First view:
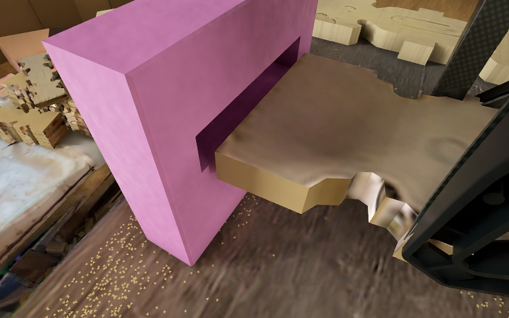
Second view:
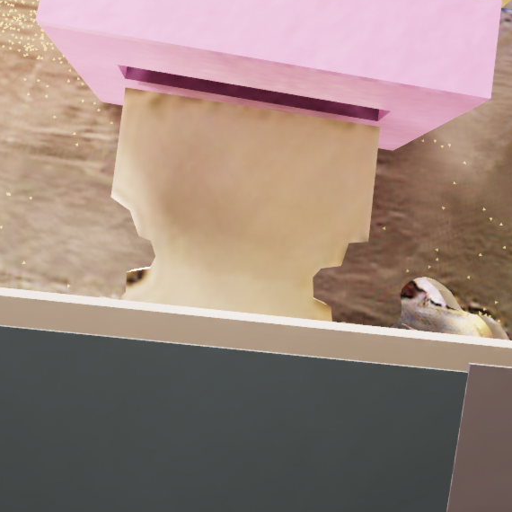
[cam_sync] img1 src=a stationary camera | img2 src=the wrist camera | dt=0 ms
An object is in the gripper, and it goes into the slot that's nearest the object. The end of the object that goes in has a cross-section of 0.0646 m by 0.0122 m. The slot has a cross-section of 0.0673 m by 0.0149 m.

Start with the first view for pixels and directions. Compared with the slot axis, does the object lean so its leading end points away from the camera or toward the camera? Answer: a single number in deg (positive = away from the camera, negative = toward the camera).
0
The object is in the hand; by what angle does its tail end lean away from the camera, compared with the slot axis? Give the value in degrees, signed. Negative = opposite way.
0
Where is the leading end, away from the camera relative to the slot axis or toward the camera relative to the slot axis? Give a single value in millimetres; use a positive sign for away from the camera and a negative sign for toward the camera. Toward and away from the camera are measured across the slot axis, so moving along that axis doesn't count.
3
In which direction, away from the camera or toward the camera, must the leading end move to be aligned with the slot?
Toward
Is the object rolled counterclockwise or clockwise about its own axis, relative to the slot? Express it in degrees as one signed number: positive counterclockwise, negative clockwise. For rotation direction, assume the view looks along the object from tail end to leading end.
0
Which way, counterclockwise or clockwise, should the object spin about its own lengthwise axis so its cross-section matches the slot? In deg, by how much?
0 degrees
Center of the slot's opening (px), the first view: (258, 94)
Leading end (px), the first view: (266, 106)
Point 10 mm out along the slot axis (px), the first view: (284, 104)
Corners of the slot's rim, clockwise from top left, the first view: (195, 136), (300, 35), (295, 69), (201, 172)
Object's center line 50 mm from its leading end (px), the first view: (414, 158)
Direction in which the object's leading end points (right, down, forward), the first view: [-0.87, -0.37, 0.32]
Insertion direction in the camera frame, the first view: [-0.87, -0.39, 0.32]
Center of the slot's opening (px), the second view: (253, 94)
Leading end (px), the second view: (252, 110)
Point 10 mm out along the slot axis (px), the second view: (247, 132)
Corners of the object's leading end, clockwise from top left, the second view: (125, 85), (380, 125), (369, 133), (130, 96)
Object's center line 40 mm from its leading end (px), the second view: (229, 266)
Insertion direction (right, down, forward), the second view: [0.15, -0.98, 0.14]
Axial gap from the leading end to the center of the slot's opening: 3 mm
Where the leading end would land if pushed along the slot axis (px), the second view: (255, 97)
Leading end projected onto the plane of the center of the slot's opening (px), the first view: (258, 103)
